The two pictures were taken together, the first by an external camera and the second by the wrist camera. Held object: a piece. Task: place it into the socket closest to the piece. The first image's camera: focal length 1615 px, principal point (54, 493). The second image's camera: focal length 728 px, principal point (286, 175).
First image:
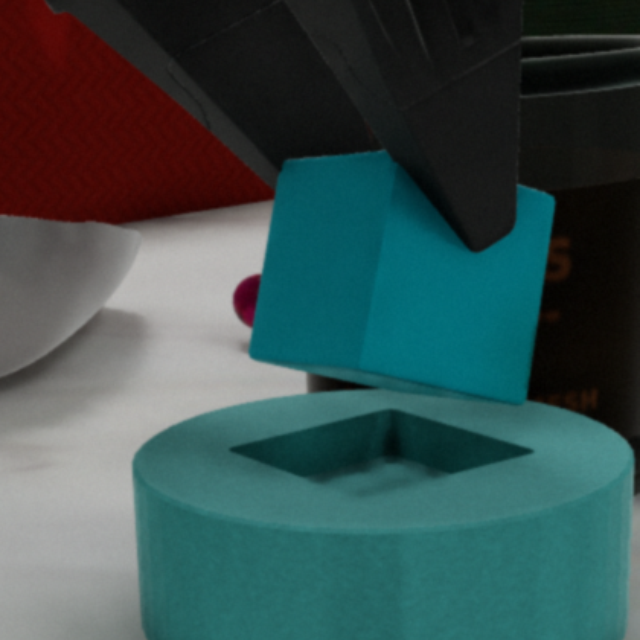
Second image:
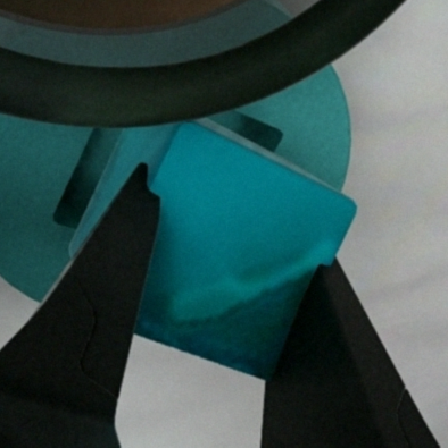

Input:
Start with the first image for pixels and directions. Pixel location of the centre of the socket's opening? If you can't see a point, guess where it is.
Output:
(375, 449)
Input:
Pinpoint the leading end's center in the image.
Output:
(379, 382)
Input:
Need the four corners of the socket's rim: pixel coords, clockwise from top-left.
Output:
(221, 447), (391, 408), (539, 451), (356, 498)
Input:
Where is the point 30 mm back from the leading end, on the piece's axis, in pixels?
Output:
(411, 226)
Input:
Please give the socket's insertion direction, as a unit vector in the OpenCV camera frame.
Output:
[0.07, 0.95, 0.30]
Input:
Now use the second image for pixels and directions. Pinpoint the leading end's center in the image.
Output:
(181, 203)
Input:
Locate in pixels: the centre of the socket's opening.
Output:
(167, 175)
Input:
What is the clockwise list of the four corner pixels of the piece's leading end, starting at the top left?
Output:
(143, 84), (291, 162), (216, 311), (59, 248)
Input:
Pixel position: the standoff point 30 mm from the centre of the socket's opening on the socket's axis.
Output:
(191, 248)
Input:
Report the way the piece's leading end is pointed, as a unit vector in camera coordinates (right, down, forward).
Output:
[-0.37, -0.17, 0.91]
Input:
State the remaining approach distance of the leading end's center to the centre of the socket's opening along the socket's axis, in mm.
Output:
13 mm
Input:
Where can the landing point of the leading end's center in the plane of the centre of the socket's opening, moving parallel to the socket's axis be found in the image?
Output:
(171, 173)
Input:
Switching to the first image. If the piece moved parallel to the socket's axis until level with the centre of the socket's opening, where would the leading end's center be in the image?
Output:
(380, 449)
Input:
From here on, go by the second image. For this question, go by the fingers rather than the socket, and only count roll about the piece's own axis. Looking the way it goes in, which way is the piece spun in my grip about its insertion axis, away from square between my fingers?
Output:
Clockwise
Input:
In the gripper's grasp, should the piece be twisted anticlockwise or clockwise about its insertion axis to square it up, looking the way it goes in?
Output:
Anticlockwise
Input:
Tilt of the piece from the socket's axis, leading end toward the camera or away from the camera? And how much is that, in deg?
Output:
Away, 19°
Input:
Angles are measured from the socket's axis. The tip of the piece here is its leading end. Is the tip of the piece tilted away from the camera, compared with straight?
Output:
Yes
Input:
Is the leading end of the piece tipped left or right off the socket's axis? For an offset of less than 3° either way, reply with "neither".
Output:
Left
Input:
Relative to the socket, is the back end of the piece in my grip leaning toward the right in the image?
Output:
Yes
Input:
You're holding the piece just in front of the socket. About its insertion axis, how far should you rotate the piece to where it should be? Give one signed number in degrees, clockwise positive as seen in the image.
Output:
-4°
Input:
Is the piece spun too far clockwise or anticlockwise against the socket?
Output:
clockwise
